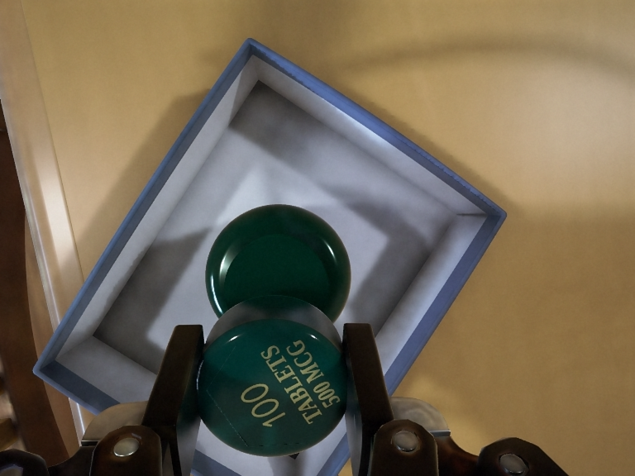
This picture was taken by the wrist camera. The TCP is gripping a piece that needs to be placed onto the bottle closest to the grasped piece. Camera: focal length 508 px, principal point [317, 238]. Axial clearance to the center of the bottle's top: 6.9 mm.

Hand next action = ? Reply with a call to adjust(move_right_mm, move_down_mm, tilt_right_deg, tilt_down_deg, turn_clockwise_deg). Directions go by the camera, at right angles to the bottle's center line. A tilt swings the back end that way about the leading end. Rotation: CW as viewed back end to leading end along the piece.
adjust(0.6, -18.7, 0, -13, 0)

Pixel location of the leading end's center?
[274, 358]

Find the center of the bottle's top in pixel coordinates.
[276, 289]

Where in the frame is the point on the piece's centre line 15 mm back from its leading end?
[272, 388]

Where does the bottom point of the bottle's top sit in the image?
[277, 341]

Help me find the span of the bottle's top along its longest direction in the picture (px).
106 px

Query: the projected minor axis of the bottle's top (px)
104 px

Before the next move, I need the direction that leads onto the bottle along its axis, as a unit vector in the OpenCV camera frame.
[-0.05, -0.06, 1.00]

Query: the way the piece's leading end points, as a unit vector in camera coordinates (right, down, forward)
[-0.05, -0.28, 0.96]

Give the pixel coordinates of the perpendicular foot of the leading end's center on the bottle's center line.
[276, 293]

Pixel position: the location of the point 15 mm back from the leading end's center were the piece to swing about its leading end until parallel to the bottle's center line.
[272, 375]

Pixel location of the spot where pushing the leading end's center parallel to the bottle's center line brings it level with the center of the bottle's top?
[275, 351]
